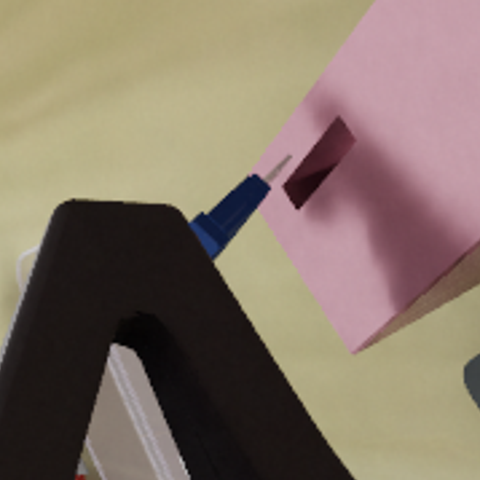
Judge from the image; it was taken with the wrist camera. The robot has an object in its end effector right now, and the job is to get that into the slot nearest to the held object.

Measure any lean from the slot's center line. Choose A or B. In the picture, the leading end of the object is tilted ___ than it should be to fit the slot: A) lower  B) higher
B
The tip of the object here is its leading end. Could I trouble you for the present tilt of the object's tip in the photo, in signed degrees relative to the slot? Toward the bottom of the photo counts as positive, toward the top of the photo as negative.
-16.5°
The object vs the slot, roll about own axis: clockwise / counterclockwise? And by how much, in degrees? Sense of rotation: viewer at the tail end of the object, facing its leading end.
clockwise, 0.3 degrees
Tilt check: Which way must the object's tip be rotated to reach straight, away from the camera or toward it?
The tip must be rotated 4.6° toward the camera.
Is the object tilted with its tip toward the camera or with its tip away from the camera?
It's tilted 4.6° with its tip away from the camera.
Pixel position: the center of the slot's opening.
(317, 165)
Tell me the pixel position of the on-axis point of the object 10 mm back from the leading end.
(221, 228)
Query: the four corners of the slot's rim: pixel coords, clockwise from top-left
(338, 114), (356, 141), (297, 211), (281, 186)
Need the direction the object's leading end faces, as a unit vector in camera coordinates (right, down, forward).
[0.59, -0.50, 0.63]
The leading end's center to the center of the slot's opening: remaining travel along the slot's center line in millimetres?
8.1 mm
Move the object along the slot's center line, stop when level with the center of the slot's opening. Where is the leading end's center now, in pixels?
(318, 161)
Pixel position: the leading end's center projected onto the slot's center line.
(269, 185)
